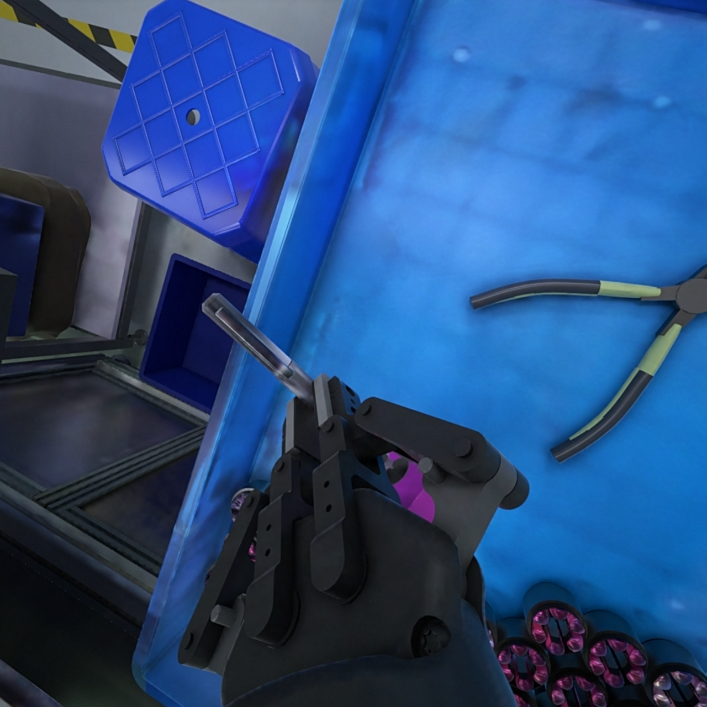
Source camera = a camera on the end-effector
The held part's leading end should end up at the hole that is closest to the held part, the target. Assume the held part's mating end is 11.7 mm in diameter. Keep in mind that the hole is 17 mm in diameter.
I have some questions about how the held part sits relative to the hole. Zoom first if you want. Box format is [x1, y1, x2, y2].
[350, 420, 450, 520]
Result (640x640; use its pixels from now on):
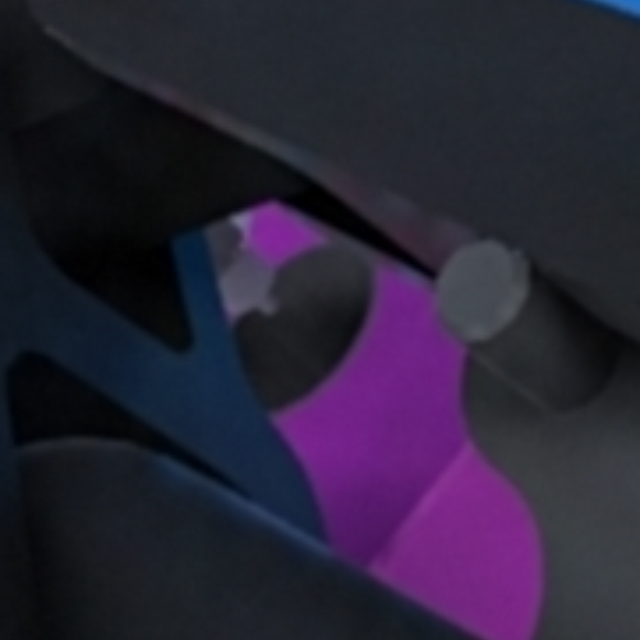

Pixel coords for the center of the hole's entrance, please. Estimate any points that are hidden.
(295, 327)

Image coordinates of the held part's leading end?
(275, 310)

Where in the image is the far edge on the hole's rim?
(256, 291)

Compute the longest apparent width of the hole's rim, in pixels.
199 px

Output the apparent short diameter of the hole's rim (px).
110 px

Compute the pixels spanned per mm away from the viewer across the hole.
6.5

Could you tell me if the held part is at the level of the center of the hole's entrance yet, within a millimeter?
No

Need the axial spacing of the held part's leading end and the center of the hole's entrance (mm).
3.8 mm

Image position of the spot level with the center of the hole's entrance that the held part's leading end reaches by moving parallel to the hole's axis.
(304, 336)

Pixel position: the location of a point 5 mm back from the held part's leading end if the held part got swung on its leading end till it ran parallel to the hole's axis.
(237, 274)

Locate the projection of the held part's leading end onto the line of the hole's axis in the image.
(266, 301)

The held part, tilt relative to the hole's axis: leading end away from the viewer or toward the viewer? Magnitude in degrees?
Away, 0.5°

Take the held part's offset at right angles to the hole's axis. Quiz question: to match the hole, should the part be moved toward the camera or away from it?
Away from it

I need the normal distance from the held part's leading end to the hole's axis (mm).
2.0 mm

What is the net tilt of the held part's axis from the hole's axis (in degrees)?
0.7°
